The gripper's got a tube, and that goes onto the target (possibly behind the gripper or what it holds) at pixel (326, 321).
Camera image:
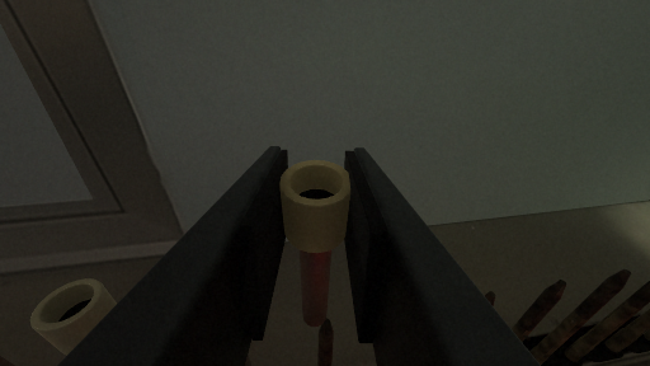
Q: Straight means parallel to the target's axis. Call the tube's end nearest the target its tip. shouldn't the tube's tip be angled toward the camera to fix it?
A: yes

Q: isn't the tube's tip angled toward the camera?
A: no

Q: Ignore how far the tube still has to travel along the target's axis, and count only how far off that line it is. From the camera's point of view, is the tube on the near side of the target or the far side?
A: The near side.

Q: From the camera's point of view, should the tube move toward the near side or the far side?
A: Toward the far side.

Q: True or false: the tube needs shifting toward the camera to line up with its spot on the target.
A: False

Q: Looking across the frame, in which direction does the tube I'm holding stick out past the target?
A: To the left.

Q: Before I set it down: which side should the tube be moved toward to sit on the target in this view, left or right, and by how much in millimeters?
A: Right, 6 millimeters

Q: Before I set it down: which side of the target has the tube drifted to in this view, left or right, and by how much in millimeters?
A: Left, 6 millimeters
